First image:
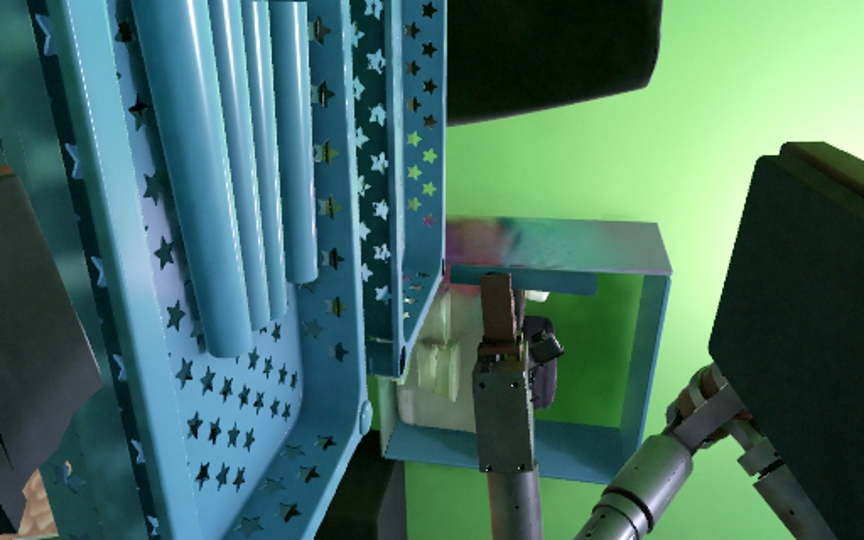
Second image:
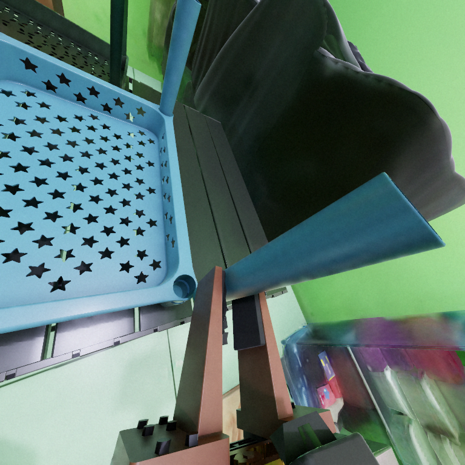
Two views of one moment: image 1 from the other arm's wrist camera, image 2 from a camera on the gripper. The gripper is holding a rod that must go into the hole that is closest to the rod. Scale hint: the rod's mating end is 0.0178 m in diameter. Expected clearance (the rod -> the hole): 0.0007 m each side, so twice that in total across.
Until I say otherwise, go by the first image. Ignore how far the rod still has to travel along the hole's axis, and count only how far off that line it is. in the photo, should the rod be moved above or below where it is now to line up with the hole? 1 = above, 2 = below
1

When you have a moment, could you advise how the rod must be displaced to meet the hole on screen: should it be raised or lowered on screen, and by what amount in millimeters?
Raised, 5.5 mm

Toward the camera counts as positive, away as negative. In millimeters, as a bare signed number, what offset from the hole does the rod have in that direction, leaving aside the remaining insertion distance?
-15.5
